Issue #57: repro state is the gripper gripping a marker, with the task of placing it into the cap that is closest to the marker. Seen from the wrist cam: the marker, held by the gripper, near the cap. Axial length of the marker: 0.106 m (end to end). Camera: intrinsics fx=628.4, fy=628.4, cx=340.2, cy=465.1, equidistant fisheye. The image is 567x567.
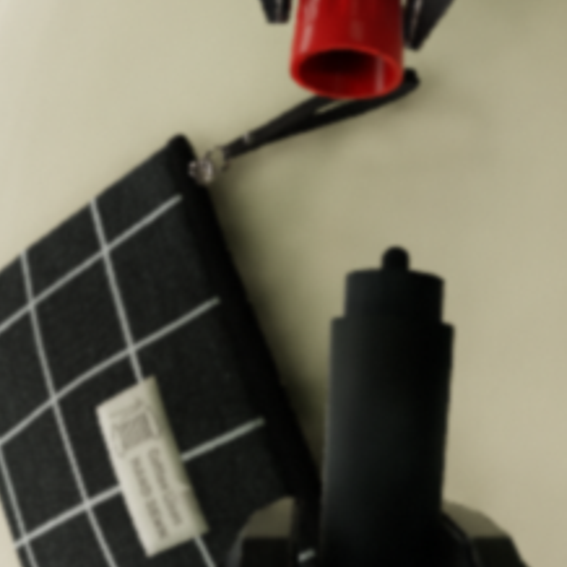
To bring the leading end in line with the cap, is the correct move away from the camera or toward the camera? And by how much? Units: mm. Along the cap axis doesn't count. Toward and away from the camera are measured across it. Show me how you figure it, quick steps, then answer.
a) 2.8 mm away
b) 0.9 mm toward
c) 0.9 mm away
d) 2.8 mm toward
Leading end at (396, 246), cap at (346, 73)
Gap along the axis ≈ 32.4 mm
Pushed straight in, it lands at (402, 68)
Its miss has a component of 8.2 px toward the camera
Scale that way ≈ 2.89 px/mm
Offset = 8.2 / 2.89 = 2.8 mm
Answer: a
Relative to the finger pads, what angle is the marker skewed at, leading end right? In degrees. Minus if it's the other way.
1
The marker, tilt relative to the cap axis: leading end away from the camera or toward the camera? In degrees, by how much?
2° toward
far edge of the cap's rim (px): (347, 96)
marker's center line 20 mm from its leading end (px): (389, 374)
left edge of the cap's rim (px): (297, 72)
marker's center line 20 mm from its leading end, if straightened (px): (390, 374)
